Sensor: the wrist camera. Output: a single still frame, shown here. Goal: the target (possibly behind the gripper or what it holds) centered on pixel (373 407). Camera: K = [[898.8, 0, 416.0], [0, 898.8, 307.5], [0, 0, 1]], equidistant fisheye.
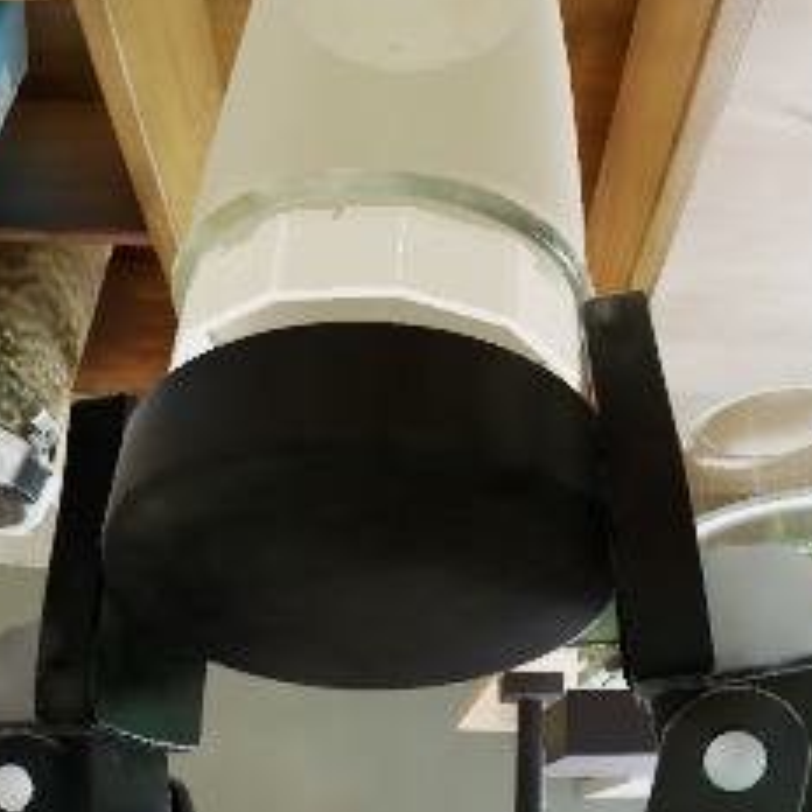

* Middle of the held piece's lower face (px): (366, 487)
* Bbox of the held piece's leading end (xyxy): [125, 315, 612, 597]
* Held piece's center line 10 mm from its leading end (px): (363, 571)
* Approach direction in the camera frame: [0.05, -0.83, 0.56]
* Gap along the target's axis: 8.9 mm
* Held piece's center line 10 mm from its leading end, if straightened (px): (359, 579)
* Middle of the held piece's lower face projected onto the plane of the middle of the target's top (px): (372, 412)
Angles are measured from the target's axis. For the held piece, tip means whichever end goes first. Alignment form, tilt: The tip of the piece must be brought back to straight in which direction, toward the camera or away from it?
The tip must be brought back 12° toward the camera.
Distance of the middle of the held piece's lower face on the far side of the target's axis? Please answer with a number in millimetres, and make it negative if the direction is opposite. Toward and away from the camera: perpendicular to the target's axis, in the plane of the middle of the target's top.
1.0
